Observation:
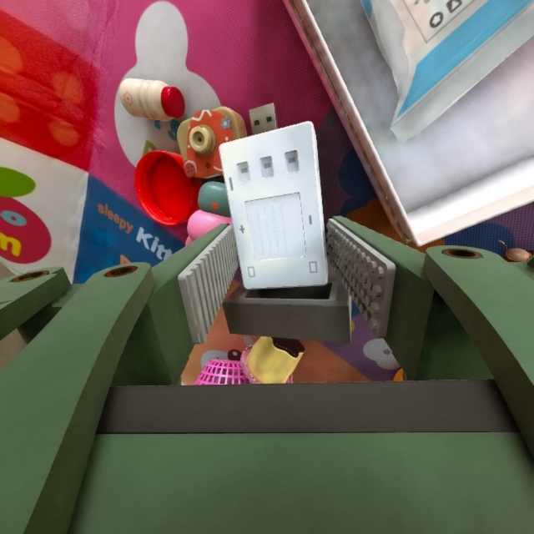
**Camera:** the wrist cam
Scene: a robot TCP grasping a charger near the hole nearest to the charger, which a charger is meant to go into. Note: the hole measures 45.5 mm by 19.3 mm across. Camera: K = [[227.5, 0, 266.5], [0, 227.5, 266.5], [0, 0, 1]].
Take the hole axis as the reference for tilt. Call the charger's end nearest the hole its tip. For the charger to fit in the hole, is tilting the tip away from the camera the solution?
Yes

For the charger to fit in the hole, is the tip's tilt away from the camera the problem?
No

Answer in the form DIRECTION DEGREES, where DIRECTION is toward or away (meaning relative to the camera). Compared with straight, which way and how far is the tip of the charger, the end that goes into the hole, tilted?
toward 5
